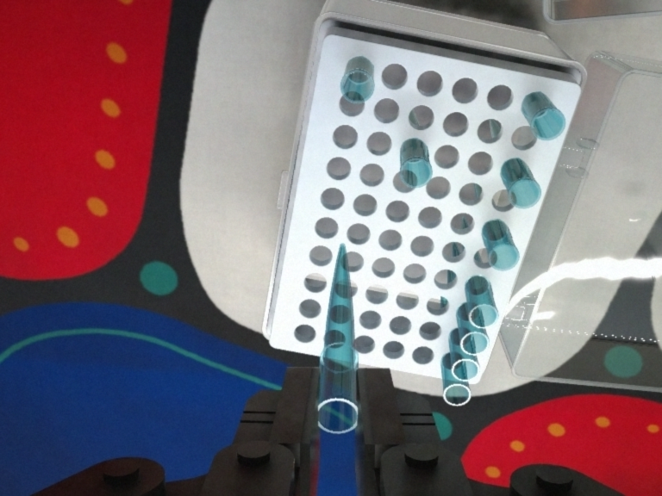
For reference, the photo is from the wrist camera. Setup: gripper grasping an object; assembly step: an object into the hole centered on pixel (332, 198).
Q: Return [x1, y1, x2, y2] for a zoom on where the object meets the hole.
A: [270, 150, 420, 300]
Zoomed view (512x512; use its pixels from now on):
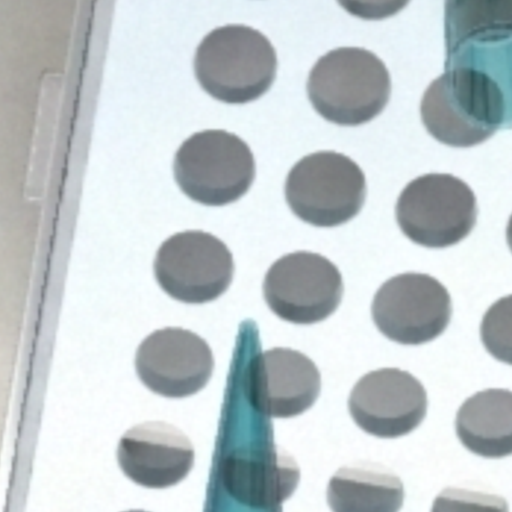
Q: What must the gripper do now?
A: Shift the object 4.4 mm left. Then push it straight in.
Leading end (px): (248, 326)
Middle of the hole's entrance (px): (214, 167)
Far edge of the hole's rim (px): (210, 204)
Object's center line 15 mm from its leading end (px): (245, 419)
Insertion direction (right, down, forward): [0.05, -0.46, 0.89]
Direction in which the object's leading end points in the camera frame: [0.03, -0.47, 0.88]
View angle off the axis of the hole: 24°
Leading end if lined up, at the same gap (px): (194, 326)
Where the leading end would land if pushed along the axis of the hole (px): (261, 167)
